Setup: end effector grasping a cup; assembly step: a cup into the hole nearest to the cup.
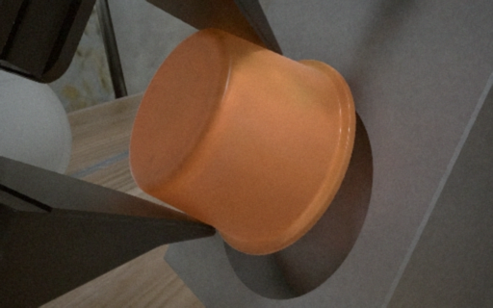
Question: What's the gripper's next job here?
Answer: Swing the cup's tail end 5° down in the image and 3° towards the camera, pivoting on its leading end. Move the cup 9.2 mm down in the image and 4.3 mm towards the camera. Then slide it straight in.
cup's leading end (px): [277, 155]
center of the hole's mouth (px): [286, 190]
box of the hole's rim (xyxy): [221, 88, 373, 299]
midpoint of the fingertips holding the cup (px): [230, 141]
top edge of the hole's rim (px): [320, 88]
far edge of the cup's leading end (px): [226, 141]
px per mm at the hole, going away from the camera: 2.2
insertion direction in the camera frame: [0.76, 0.26, 0.59]
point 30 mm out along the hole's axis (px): [207, 165]
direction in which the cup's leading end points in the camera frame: [0.76, 0.34, 0.55]
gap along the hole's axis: 4.2 mm
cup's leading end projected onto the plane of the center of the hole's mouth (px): [287, 158]
